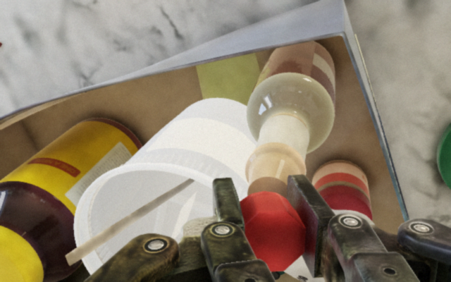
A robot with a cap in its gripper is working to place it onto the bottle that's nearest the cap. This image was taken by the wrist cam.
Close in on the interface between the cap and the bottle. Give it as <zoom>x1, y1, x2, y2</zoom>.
<zoom>210, 150, 330, 270</zoom>
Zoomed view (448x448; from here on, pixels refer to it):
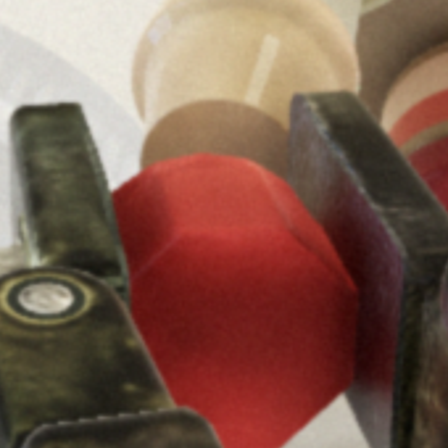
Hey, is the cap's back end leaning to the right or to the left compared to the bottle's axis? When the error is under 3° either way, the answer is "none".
right
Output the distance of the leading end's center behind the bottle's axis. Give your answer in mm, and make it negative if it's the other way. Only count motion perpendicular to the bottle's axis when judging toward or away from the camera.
0.5
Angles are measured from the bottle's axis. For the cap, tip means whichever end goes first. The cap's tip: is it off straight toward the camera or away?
Away, by 10°.
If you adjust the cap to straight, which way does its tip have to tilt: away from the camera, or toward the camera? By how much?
Toward the camera, 10 degrees
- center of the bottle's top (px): (221, 171)
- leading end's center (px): (198, 264)
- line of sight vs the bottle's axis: 33°
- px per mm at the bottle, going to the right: 9.5
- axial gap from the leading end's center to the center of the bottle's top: 16.2 mm
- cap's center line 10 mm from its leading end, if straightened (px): (183, 327)
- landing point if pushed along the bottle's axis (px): (220, 175)
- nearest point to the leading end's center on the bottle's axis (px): (199, 260)
